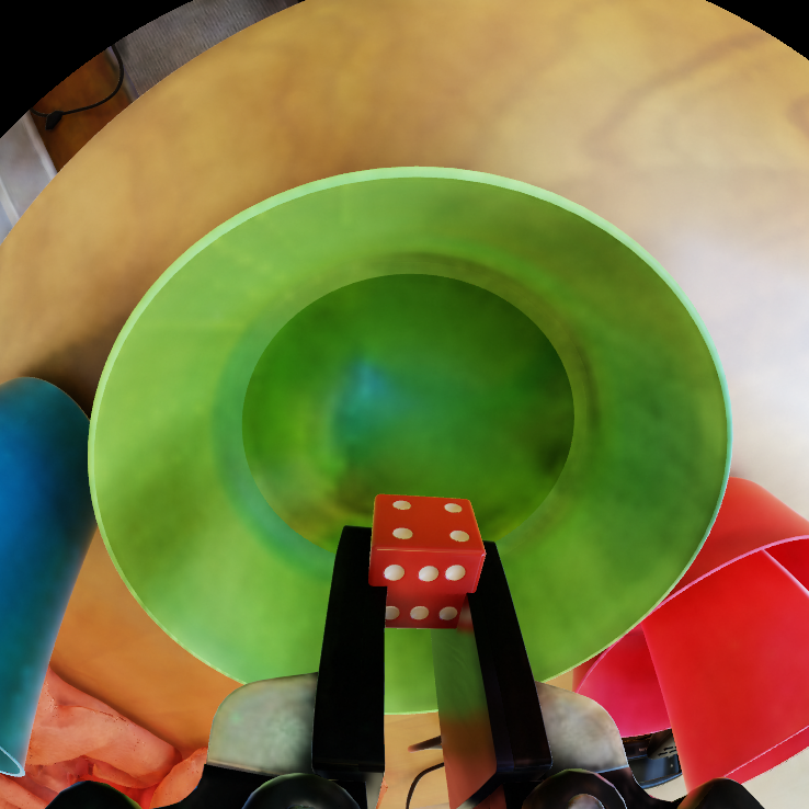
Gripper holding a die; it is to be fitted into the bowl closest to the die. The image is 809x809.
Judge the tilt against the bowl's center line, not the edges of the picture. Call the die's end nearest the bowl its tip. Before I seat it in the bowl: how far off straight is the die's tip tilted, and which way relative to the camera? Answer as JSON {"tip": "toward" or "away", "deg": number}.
{"tip": "away", "deg": 7.5}
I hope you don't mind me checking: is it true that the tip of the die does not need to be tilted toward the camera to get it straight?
No
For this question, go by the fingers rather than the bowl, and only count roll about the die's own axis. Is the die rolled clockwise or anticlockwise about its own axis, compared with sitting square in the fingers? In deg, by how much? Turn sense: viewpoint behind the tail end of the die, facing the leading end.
Anticlockwise, 3.6 degrees
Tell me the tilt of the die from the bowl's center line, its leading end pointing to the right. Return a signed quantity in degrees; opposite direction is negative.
-1.3
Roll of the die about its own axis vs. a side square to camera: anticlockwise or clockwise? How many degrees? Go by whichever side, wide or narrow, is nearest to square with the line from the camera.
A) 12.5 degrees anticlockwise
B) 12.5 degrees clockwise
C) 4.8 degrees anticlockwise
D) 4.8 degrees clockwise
B
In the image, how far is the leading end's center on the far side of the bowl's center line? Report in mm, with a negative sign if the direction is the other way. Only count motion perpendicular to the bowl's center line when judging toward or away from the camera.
-7
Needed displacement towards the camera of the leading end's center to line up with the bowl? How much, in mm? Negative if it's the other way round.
-7
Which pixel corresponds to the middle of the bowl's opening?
x=418, y=561
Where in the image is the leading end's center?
x=417, y=533
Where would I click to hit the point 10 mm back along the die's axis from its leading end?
x=423, y=572
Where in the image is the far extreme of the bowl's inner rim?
x=433, y=709
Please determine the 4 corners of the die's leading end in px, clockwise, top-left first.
x=373, y=491, x=470, y=497, x=456, y=570, x=369, y=567
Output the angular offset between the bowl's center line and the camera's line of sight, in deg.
44.5 degrees
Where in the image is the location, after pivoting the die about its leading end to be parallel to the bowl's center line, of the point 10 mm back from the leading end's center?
x=421, y=579
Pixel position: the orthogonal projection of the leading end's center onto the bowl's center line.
x=418, y=565
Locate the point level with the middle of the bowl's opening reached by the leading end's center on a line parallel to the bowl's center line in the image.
x=417, y=529
